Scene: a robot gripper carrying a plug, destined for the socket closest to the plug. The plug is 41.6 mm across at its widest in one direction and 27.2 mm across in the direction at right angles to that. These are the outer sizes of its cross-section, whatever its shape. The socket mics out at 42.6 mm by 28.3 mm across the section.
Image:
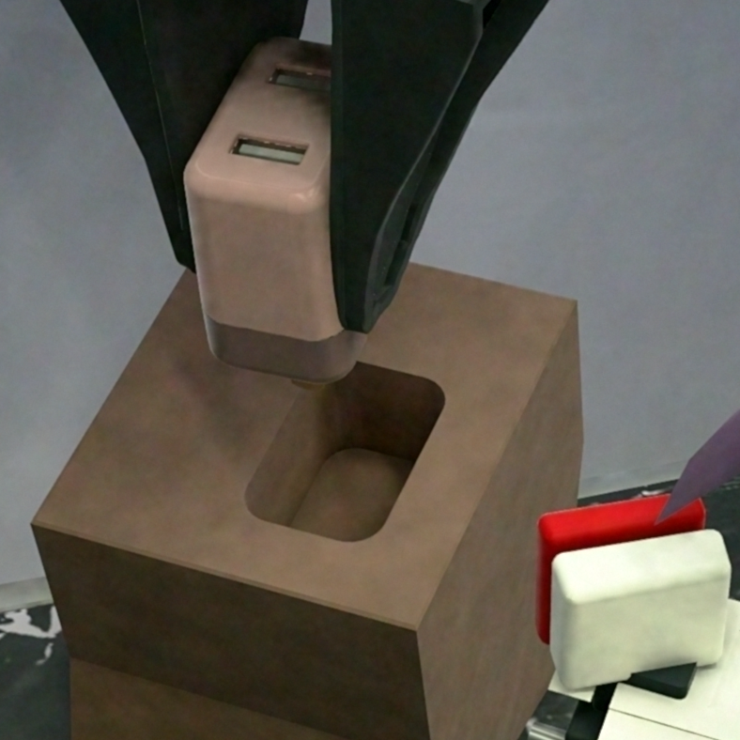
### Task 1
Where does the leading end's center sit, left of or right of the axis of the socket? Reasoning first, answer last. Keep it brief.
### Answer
Leading end at x=320, y=362, socket at x=345, y=447
Gap along the axis ≈ 22.5 mm
Pushed straight in, it lands at x=333, y=442
Its miss has a component of 11.7 px left
Scale that way ≈ 5.27 px/mm
Offset = 11.7 / 5.27 = 2.2 mm
So: Left

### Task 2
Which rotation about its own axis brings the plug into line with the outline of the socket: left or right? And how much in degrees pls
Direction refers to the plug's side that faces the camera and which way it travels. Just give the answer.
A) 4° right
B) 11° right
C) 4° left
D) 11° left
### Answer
C

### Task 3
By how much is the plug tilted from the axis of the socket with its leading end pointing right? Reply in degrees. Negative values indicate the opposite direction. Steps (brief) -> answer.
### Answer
Leading end at x=320, y=362
50 mm back along its center line: x=293, y=161
If it were straight, that would be at x=289, y=164
The difference has a component of 3.8 px right
At about 5.9 px/mm, that's 3.8 / 5.9 = 0.6 mm
Its tail end leans asin(0.6 / 50) = 1° that way, so its leading end points left
So: -1

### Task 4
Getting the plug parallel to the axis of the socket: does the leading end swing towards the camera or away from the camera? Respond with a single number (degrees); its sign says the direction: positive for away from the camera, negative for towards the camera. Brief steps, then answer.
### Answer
If it were straight, the plug would be seen about 43° from end-on
It's seen about 43° from end-on
Its tail end leans 43 - 43 = 0°
So: 0

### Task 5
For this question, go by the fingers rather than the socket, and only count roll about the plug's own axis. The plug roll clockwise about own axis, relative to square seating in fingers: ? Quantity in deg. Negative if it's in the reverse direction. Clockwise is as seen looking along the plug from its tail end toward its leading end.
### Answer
-9

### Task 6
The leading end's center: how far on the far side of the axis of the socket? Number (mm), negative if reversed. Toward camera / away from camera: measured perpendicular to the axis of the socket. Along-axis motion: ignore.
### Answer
1.8

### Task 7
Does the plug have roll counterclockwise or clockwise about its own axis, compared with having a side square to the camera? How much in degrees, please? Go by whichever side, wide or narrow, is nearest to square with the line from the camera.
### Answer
Clockwise, 25°
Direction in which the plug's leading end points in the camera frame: [0.09, 0.65, 0.75]
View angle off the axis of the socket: 41°
